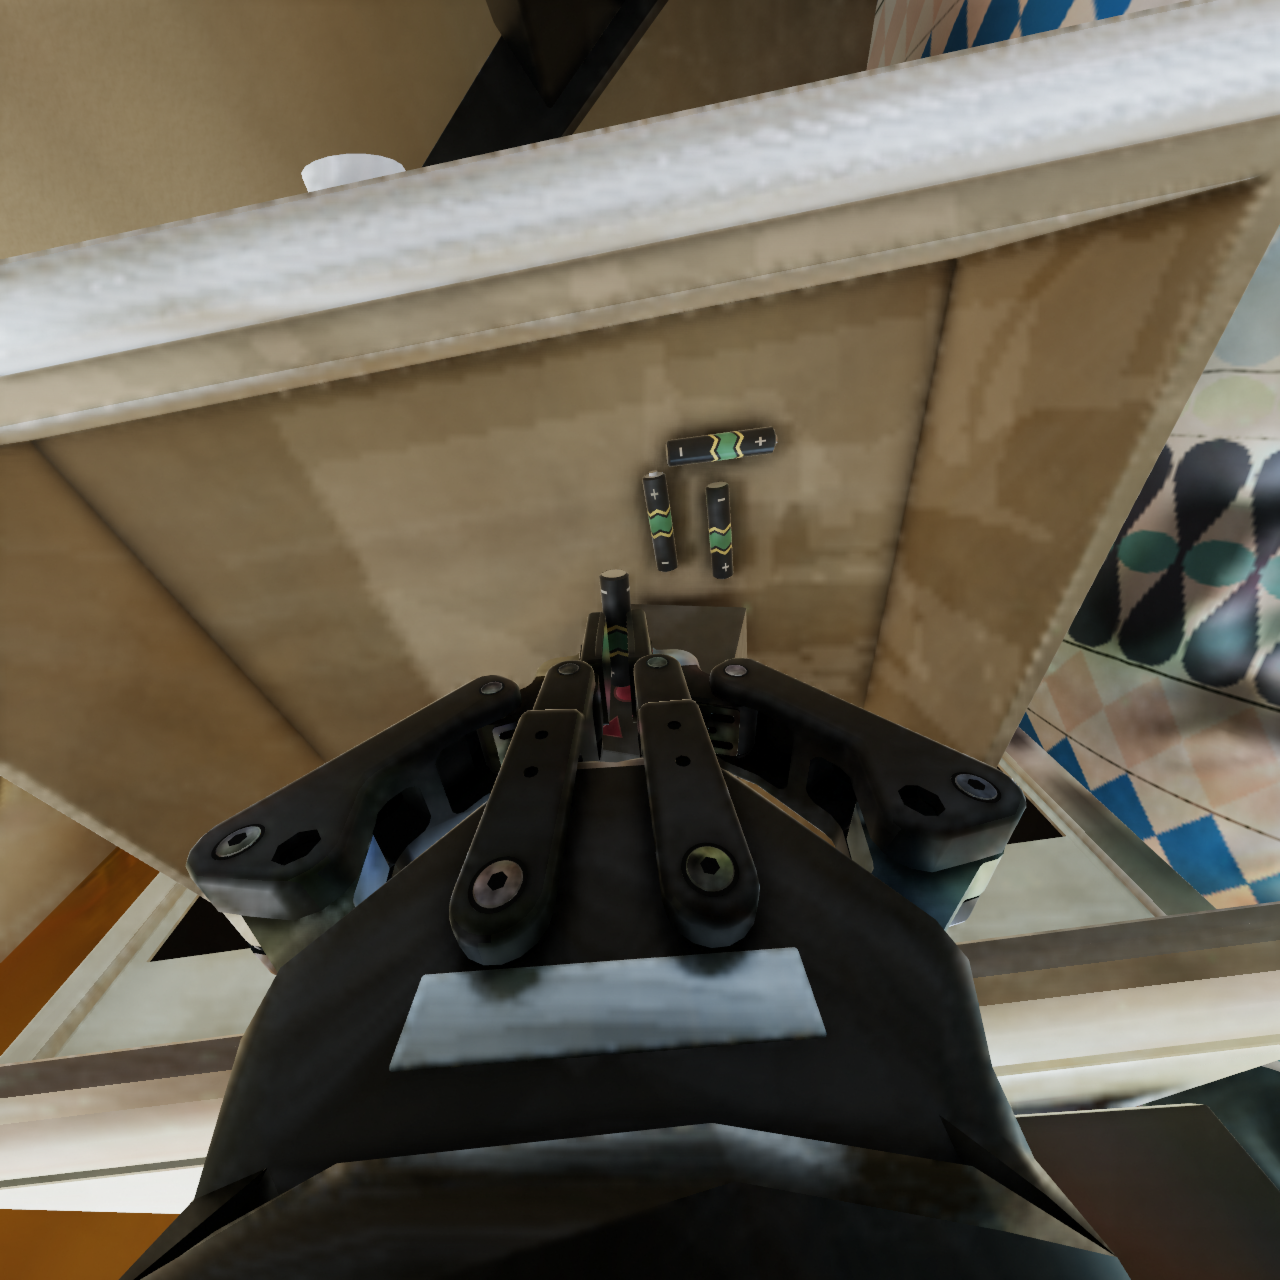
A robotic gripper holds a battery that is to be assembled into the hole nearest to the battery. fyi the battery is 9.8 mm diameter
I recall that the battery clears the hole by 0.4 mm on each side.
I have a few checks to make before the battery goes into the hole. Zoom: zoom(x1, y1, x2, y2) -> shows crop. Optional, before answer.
zoom(580, 600, 700, 720)
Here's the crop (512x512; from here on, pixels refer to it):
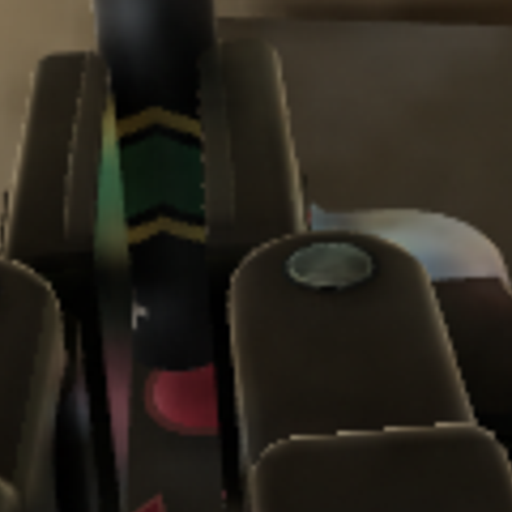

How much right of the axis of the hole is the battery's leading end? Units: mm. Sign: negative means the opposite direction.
-2.1

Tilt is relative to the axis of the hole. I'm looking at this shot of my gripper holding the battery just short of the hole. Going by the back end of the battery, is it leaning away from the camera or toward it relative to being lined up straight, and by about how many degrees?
Away from the camera, 6°

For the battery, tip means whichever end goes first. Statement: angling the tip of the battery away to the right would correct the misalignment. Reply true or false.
true

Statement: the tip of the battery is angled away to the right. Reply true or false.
false

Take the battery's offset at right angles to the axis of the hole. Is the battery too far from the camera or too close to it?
Too far from the camera, by 1.9 mm.

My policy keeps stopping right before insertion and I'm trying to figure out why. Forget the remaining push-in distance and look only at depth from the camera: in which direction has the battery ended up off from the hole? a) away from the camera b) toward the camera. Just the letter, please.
a

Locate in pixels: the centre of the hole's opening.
(213, 384)

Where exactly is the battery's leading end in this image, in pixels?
(182, 358)

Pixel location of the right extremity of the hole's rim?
(271, 370)

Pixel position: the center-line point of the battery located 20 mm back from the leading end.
(166, 157)

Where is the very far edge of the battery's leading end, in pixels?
(176, 332)

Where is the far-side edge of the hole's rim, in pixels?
(203, 347)

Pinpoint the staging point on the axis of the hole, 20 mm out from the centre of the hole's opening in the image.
(170, 204)

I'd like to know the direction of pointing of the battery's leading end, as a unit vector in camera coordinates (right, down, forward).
[0.05, 0.88, 0.47]

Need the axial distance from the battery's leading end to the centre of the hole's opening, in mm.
2.2

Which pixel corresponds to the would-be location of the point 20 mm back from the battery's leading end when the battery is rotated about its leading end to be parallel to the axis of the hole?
(137, 175)

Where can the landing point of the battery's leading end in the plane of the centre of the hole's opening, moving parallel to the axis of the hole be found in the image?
(187, 376)

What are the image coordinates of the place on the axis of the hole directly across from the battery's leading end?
(208, 366)
